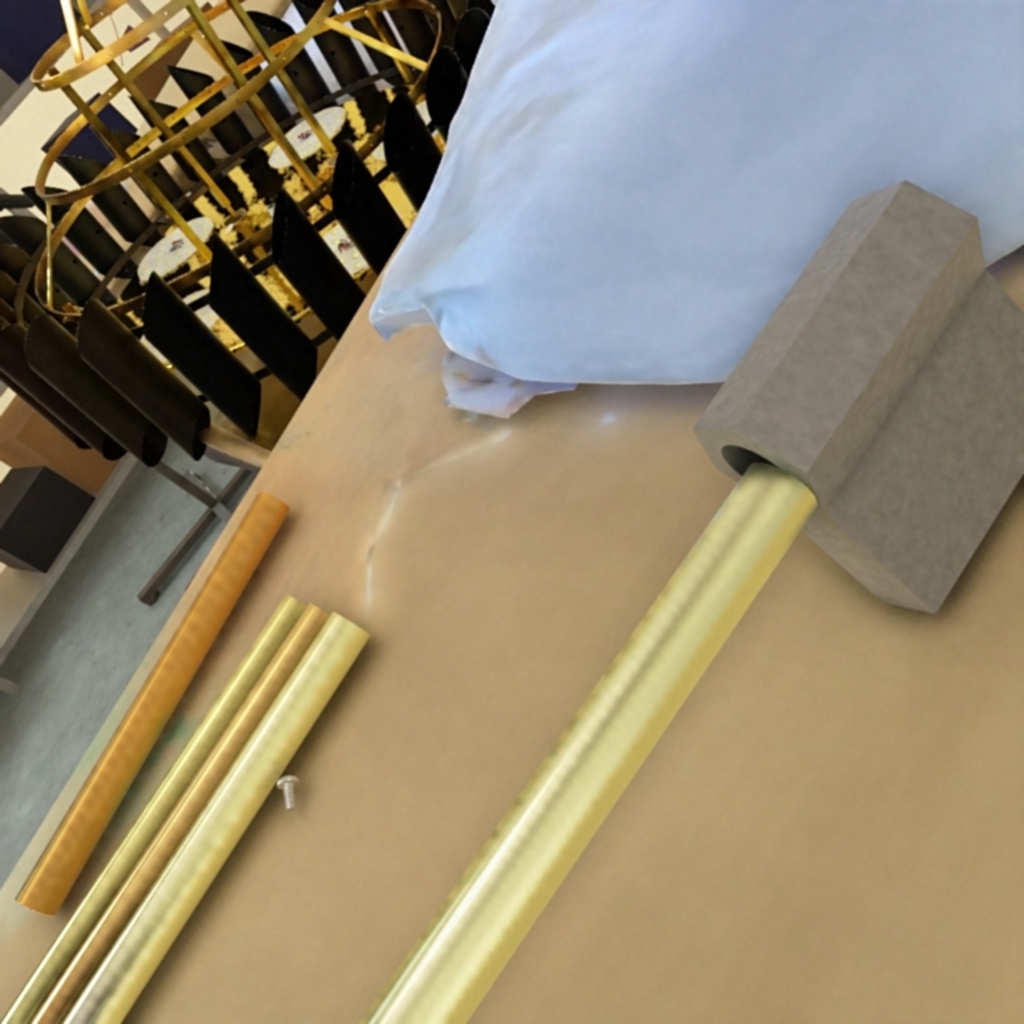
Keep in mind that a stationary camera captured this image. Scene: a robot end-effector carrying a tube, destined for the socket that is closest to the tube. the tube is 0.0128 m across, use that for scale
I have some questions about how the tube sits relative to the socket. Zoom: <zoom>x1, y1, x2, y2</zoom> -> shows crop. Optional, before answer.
<zoom>570, 420, 950, 800</zoom>
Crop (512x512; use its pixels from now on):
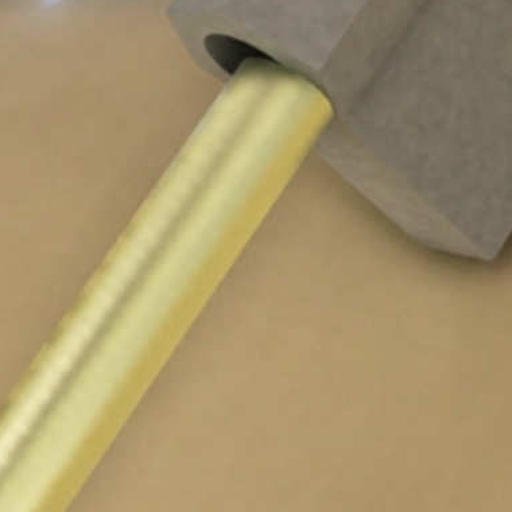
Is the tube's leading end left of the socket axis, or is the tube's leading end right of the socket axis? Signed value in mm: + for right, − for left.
+4.9
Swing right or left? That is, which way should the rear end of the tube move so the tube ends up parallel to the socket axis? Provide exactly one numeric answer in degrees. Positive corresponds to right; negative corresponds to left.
+0.6
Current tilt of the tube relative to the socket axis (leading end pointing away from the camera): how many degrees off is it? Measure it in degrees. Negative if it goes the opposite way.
+1.4
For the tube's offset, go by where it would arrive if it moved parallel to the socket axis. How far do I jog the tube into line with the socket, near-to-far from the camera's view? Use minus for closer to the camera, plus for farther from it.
+1.7 mm
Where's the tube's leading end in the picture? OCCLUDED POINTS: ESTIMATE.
(286, 89)
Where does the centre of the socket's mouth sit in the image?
(252, 68)
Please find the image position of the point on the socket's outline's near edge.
(263, 51)
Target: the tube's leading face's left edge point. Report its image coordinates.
(242, 61)
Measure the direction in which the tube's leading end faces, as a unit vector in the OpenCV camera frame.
[0.59, -0.79, 0.17]
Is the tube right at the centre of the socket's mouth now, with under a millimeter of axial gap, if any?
yes
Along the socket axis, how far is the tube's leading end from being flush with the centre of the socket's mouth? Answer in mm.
0.6 mm
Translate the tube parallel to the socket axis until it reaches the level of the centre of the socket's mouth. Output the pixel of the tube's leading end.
(289, 85)
